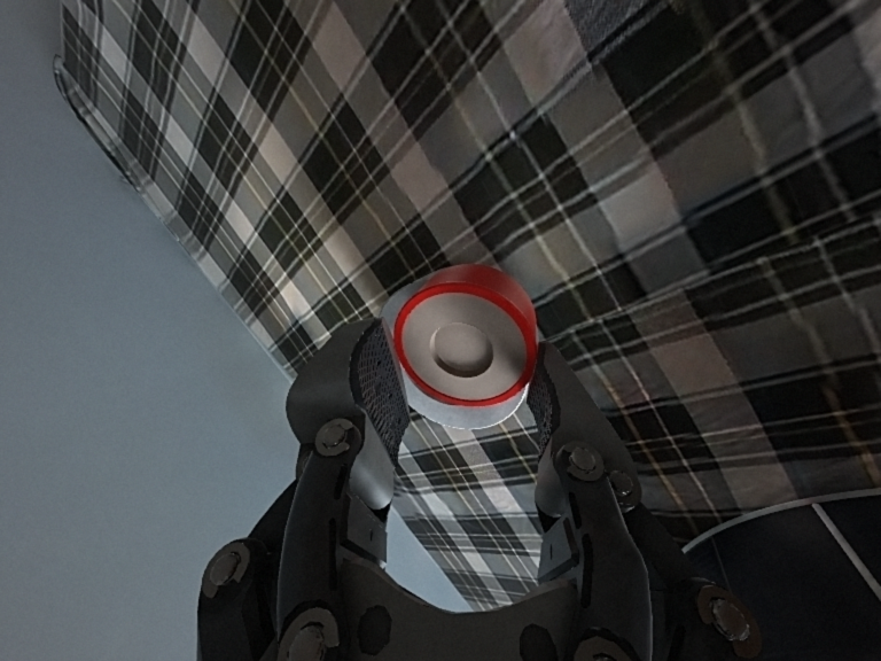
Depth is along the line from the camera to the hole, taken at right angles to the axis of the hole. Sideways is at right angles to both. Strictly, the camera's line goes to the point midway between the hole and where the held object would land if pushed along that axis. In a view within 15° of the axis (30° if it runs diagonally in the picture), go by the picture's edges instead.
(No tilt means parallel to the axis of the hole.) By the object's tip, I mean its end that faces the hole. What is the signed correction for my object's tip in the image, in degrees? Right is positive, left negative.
10°
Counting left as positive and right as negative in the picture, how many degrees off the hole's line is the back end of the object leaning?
-10°
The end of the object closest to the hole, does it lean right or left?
It leans left.
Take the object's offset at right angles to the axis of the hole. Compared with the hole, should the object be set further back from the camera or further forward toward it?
Further back
